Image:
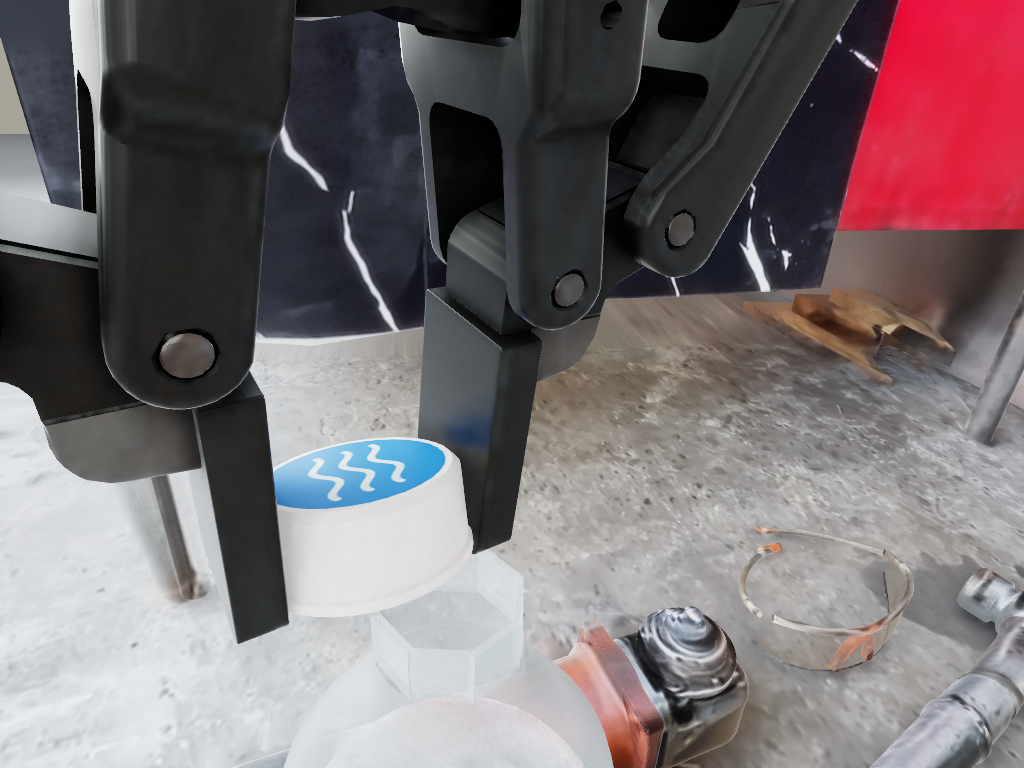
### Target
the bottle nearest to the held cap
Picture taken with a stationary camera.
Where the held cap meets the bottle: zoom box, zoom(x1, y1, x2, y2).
zoom(70, 208, 630, 768)
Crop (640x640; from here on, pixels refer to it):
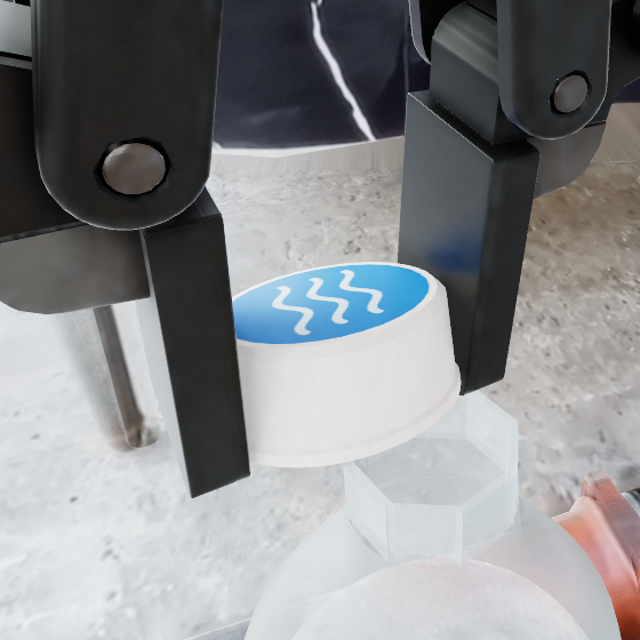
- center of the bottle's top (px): x=433, y=442
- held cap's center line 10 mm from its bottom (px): x=332, y=327
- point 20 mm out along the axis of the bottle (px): x=434, y=332
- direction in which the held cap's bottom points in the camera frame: [0.09, 0.97, 0.24]
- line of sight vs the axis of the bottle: 44 degrees
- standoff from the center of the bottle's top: 11.4 mm
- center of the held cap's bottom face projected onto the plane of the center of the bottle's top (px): x=347, y=457
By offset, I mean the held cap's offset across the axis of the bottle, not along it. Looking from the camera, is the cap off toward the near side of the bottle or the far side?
Near side
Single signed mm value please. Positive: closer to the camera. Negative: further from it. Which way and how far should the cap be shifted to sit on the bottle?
-1.4
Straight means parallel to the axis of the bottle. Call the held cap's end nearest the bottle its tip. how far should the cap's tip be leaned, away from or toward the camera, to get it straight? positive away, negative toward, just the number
+15°
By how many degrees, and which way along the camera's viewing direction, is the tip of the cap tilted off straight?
15° toward the camera
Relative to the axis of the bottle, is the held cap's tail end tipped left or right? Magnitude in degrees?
5 degrees left
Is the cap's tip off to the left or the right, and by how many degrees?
The right, 5°
